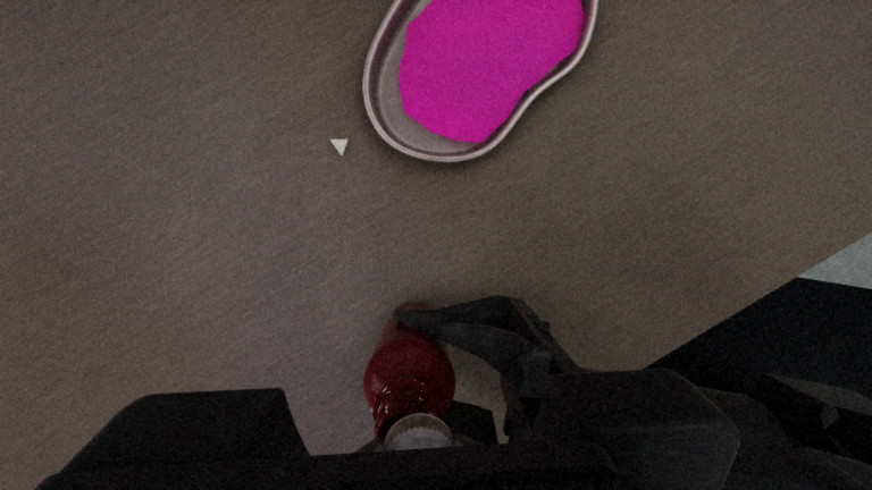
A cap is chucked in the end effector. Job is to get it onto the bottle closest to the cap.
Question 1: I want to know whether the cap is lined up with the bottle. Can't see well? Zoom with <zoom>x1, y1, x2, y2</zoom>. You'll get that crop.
<zoom>350, 320, 520, 490</zoom>
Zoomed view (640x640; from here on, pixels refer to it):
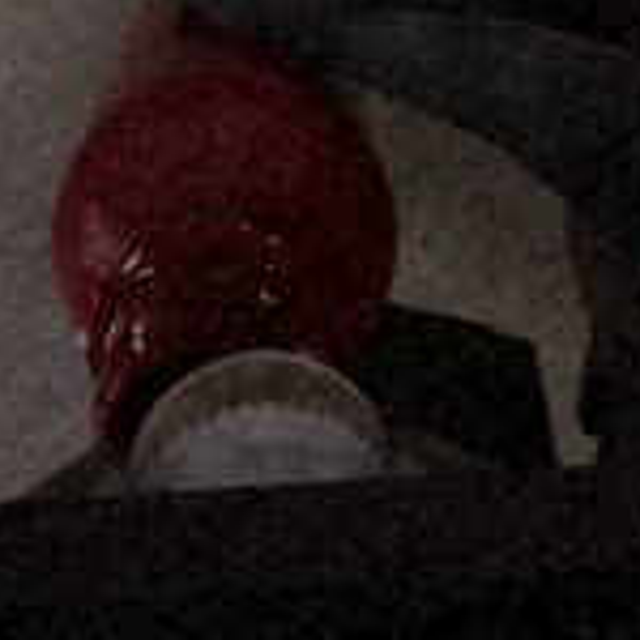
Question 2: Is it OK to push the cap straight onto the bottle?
No. Swing the cap's back end 3.4° left, pivoting on its leading end. Move the cap 7 mm left and 2 mm closer to the camera. Then push it straight on.
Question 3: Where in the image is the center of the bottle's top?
(203, 440)
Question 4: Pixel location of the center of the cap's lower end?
(260, 478)
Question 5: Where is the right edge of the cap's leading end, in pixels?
(391, 480)
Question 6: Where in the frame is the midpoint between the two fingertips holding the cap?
(249, 467)
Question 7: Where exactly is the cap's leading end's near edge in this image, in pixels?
(269, 349)
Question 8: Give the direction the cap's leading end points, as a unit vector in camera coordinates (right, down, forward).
[-0.09, -0.05, 0.99]
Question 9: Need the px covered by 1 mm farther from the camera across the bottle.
8.2
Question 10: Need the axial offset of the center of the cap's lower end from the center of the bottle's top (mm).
3
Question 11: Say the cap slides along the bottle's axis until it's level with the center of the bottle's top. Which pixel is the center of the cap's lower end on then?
(260, 461)
